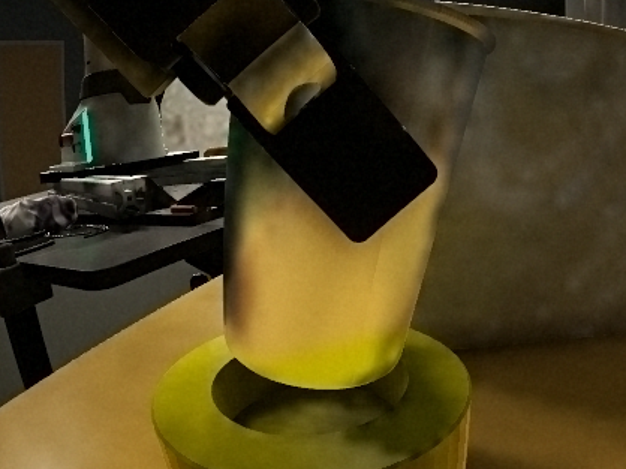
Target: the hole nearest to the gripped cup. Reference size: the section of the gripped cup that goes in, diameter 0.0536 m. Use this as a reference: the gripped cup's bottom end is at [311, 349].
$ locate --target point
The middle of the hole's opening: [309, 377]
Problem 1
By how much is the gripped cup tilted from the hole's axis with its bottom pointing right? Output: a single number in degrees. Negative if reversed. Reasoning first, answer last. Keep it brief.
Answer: Bottom at [311, 349]
50 mm back along its center line: [336, 176]
If it were straight, that would be at [301, 174]
The difference has a component of 34.2 px right
At about 3.83 px/mm, that's 34.2 / 3.83 = 8.9 mm
Its top leans asin(8.9 / 50) = 10° that way, so its bottom points left
Answer: -10

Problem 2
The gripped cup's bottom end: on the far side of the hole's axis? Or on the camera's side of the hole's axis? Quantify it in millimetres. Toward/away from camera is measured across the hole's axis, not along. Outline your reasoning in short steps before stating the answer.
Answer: Bottom at [311, 349], hole at [309, 377]
Gap along the axis ≈ 4.7 mm
Pushed straight in, it lands at [312, 363]
Its miss has a component of 12.7 px away from the camera
Scale that way ≈ 1.66 px/mm
Offset = 12.7 / 1.66 = 7.7 mm
Answer: far side, 7.7 mm
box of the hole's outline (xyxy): [211, 335, 408, 436]
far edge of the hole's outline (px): [305, 335]
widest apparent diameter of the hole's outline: 197 px
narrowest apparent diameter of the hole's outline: 99 px
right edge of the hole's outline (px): [406, 368]
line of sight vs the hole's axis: 61 degrees
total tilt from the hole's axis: 10 degrees
